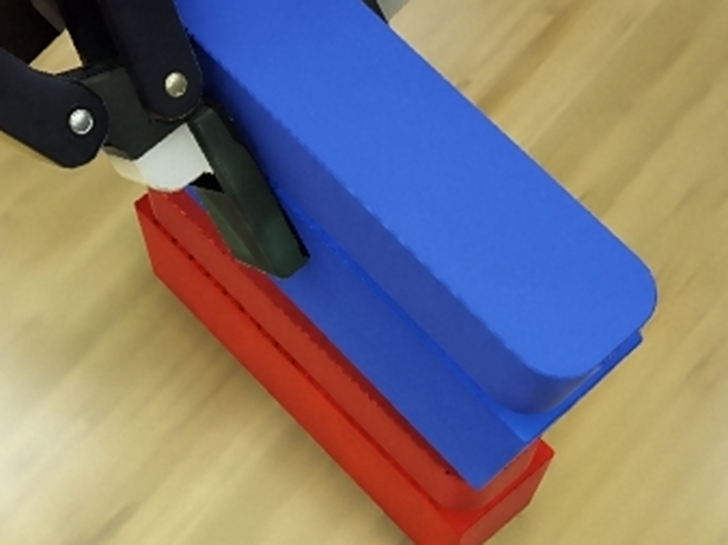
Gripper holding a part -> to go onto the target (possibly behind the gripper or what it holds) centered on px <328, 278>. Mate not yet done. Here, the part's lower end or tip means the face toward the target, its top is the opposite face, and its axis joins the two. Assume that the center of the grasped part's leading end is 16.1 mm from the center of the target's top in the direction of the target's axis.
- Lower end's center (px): [327, 243]
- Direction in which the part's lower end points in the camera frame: [0.02, 0.28, 0.96]
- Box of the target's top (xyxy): [126, 95, 565, 499]

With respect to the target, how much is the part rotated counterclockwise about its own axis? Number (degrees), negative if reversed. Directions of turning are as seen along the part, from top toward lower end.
+1

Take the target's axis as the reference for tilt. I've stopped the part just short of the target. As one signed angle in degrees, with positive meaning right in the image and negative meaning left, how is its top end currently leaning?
6°

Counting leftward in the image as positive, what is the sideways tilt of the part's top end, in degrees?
-6°

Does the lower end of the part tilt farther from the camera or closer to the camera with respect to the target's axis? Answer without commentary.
Farther

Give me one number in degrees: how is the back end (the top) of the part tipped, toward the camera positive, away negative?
+6°

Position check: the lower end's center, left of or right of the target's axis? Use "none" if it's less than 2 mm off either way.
none

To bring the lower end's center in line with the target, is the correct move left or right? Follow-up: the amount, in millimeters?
0.2 mm right
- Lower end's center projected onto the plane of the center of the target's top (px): [328, 278]

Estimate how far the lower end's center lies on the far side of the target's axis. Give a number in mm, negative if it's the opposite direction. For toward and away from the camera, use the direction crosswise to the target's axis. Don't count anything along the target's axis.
-0.1
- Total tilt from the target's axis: 9 degrees
